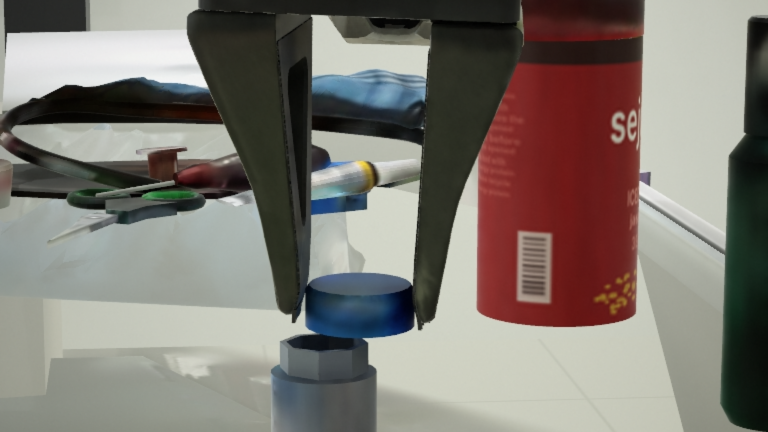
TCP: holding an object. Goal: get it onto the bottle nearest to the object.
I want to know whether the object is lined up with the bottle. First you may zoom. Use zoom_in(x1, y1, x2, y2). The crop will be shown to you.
zoom_in(170, 172, 430, 432)
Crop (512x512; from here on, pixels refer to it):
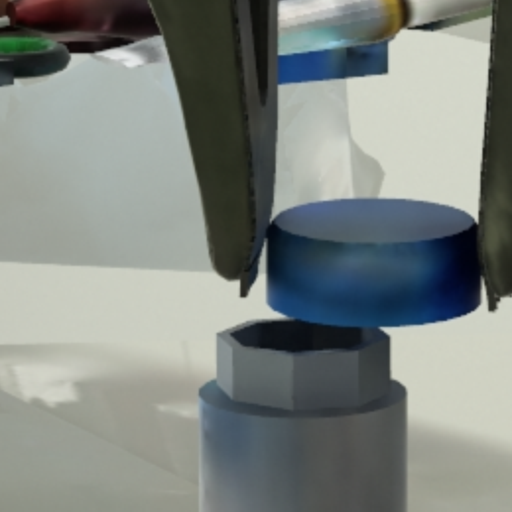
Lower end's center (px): (373, 299)
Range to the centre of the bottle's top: 43.7 cm
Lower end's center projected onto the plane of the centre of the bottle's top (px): (373, 324)
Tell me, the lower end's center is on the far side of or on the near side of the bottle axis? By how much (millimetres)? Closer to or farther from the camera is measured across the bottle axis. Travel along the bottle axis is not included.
Far side, 4.7 mm
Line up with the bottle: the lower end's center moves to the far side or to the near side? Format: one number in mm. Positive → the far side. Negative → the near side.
-4.7
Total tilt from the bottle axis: 1°
